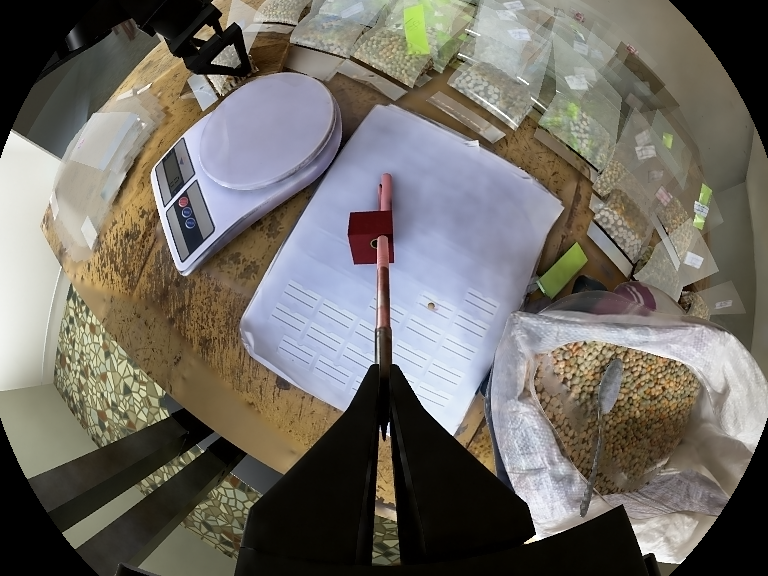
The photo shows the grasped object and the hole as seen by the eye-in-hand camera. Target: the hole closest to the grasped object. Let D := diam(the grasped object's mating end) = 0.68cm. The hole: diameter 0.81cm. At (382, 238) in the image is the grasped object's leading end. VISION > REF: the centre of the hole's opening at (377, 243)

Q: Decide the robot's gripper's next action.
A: Swing the grasped object's tail end 11° away from the camera, pivoting on its leading end. Shift the grasped object 3.3 mm left and 6.4 mm away from the camera. Then push it straight in.
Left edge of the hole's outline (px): (371, 243)
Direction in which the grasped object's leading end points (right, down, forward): [-0.01, -0.71, 0.70]
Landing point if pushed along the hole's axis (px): (382, 237)
